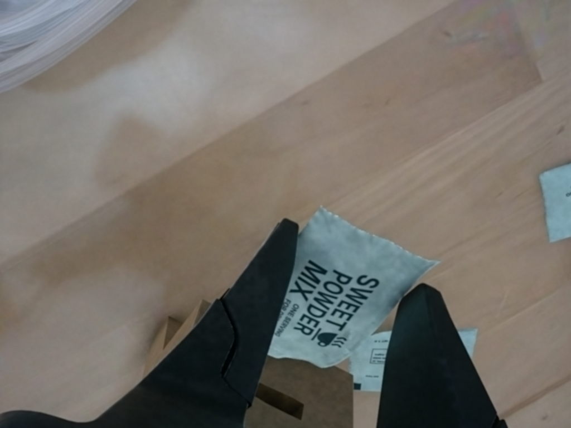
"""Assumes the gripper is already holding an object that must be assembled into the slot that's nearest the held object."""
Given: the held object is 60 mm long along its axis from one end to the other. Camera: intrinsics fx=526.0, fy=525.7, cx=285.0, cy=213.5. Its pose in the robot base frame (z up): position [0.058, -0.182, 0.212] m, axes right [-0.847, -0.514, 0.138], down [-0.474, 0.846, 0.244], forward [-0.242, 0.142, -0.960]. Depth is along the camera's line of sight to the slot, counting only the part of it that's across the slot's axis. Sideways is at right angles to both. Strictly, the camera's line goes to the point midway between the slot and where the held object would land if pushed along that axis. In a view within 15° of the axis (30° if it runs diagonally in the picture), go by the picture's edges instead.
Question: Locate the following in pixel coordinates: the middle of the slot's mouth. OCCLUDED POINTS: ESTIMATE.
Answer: (257, 389)
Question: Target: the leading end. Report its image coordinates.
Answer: (271, 351)
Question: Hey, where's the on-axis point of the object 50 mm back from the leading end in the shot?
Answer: (361, 260)
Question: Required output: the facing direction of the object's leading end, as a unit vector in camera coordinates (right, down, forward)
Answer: [-0.43, 0.60, 0.67]
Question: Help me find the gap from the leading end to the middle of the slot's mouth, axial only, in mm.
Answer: 16 mm
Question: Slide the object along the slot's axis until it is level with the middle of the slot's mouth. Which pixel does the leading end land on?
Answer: (245, 378)
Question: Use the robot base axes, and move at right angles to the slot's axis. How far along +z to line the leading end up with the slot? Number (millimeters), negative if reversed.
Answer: 2
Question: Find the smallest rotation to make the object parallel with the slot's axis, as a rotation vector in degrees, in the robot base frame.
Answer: [9, -2, -4]
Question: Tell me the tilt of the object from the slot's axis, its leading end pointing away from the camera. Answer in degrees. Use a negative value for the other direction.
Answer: 10
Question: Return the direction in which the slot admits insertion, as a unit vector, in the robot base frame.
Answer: [0.00, 0.91, -0.43]
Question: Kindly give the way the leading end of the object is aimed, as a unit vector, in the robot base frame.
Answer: [-0.08, 0.83, -0.56]
